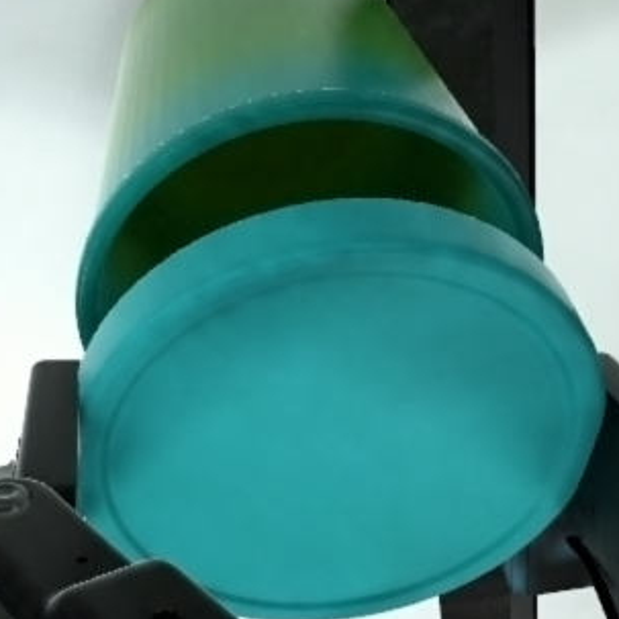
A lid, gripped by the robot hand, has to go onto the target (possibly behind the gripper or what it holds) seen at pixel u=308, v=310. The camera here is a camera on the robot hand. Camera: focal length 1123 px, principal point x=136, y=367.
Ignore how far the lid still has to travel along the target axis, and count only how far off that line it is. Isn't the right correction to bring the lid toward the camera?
Yes
